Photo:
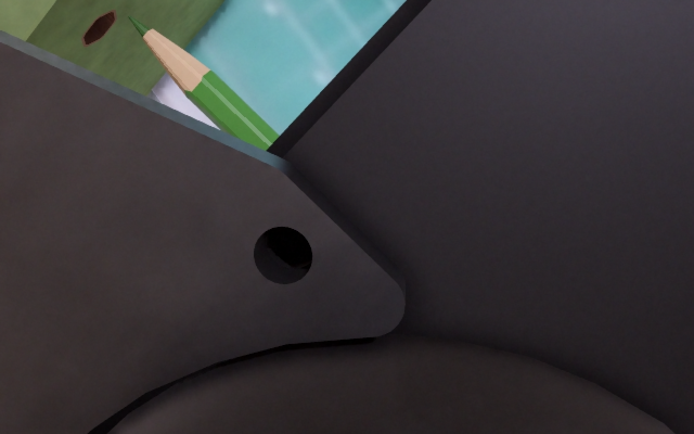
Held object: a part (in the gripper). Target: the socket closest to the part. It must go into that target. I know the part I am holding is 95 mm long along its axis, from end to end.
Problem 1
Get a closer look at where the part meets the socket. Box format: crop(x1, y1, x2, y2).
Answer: crop(40, 0, 260, 220)
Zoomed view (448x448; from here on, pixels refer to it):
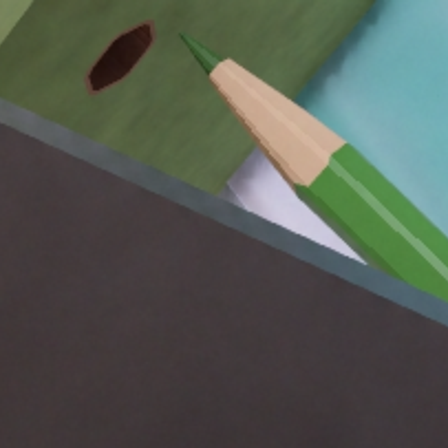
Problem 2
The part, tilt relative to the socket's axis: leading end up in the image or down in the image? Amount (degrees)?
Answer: 1° up
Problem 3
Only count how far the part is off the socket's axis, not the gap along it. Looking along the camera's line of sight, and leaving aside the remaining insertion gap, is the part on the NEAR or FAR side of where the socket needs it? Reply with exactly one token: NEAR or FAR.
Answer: NEAR
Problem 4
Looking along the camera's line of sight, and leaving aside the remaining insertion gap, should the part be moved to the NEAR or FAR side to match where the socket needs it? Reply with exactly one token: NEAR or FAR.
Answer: FAR
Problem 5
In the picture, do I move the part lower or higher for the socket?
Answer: Move it lower in the picture.
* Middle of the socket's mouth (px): (121, 57)
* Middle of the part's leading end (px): (181, 33)
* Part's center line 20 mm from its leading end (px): (325, 171)
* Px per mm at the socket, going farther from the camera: 3.6
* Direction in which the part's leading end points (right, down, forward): [-0.72, -0.69, -0.08]
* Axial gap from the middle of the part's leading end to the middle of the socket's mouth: 3.3 mm
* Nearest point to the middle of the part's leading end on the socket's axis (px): (145, 80)
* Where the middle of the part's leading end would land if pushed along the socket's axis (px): (156, 10)
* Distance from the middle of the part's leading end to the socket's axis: 6.4 mm
